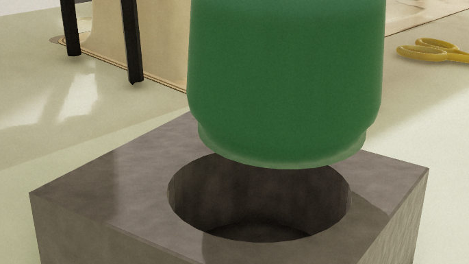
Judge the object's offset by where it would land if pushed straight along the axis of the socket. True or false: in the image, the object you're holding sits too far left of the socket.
False
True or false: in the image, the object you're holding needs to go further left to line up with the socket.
True
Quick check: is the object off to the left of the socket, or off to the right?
It's off to the right.
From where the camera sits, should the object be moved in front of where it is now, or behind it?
in front
